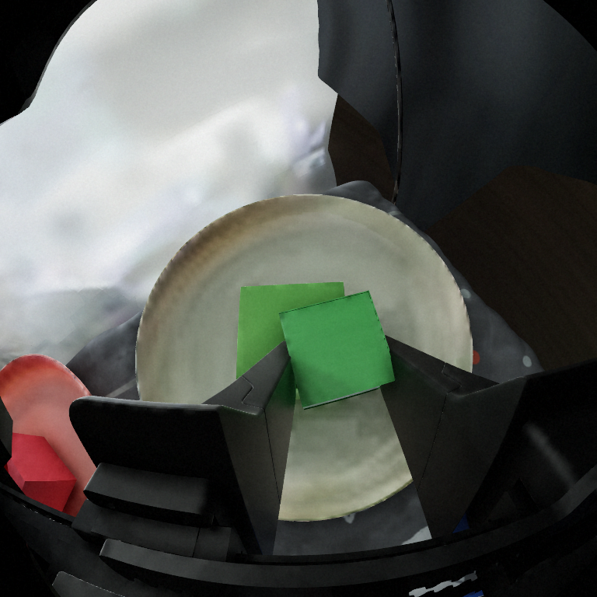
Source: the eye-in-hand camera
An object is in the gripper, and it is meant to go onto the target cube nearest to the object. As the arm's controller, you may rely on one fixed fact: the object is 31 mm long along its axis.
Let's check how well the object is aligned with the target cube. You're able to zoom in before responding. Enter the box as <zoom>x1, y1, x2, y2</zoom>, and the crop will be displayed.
<zoom>170, 230, 480, 540</zoom>
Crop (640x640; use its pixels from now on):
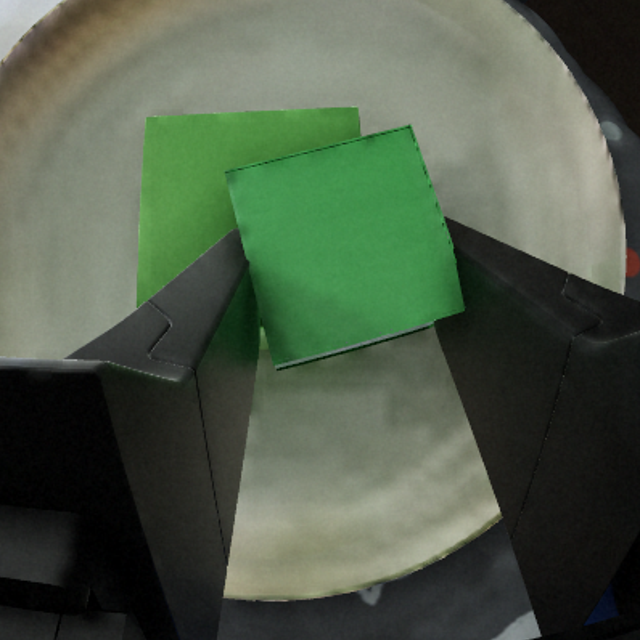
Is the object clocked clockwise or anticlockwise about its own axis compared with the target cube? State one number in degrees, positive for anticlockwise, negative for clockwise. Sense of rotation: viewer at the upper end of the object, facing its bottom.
13
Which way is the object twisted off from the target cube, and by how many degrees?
Counterclockwise, 13°
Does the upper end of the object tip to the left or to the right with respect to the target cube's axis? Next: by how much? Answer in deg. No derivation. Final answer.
right, 3 degrees
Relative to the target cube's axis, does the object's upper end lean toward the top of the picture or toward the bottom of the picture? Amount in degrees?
down, 2 degrees
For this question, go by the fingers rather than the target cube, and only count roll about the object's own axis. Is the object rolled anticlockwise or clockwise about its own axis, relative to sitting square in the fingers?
anticlockwise
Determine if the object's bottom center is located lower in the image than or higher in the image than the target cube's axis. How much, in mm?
lower, 15.1 mm
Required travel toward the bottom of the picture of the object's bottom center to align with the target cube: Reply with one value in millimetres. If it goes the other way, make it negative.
-15.1
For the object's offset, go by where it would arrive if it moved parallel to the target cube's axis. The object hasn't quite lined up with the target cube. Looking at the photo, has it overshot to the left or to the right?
It has overshot to the right.
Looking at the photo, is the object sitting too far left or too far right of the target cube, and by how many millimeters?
Too far right, 17.0 mm
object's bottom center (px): (333, 275)
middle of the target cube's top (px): (251, 213)
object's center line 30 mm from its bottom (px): (348, 239)
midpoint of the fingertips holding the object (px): (329, 252)
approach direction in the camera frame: [0.08, 0.41, 0.91]
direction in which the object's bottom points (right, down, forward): [0.03, 0.38, 0.92]
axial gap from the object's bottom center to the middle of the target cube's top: 5.4 mm
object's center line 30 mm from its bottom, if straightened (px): (337, 234)
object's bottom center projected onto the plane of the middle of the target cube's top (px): (333, 280)
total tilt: 3 degrees
